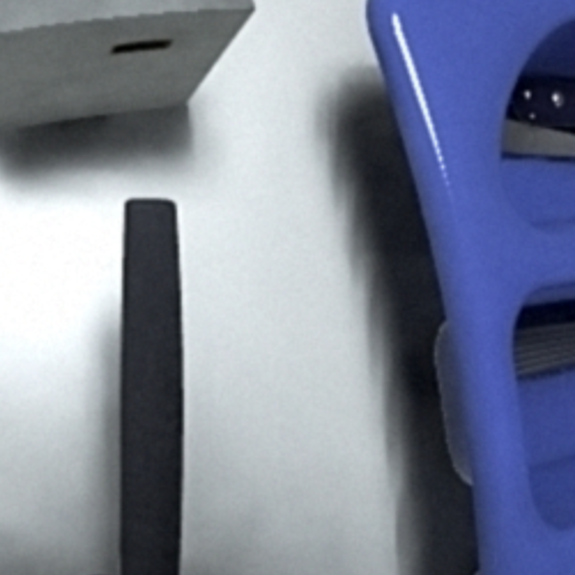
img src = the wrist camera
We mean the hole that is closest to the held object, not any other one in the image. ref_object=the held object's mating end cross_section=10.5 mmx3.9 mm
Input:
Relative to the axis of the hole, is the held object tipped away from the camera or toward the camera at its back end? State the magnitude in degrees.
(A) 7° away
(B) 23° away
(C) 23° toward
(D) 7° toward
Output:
A

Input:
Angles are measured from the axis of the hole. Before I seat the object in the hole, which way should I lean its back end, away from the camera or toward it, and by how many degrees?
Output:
Toward the camera, by 7 degrees.

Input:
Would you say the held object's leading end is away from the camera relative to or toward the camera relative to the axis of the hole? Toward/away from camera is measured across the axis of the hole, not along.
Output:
toward

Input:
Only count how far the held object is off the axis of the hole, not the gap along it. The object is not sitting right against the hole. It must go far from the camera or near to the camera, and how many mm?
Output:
Far from the camera, by 5.3 mm.

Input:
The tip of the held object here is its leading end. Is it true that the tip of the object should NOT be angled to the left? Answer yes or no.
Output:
no

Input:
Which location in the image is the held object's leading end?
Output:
[150, 198]

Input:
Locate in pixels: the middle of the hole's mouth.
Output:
[141, 46]

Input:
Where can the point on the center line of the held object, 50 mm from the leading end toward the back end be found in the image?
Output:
[150, 457]

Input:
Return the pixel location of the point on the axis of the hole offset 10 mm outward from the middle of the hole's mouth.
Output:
[153, 90]

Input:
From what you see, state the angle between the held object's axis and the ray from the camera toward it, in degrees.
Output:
86°

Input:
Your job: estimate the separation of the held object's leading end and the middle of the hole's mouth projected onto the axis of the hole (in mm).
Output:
32.8 mm

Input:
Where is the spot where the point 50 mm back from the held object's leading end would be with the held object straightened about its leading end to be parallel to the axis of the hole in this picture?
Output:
[201, 460]

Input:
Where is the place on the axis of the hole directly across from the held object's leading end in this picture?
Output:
[180, 198]

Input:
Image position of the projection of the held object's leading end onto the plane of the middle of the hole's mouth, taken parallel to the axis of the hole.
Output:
[110, 42]

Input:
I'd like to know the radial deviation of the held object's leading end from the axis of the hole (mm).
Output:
7.8 mm
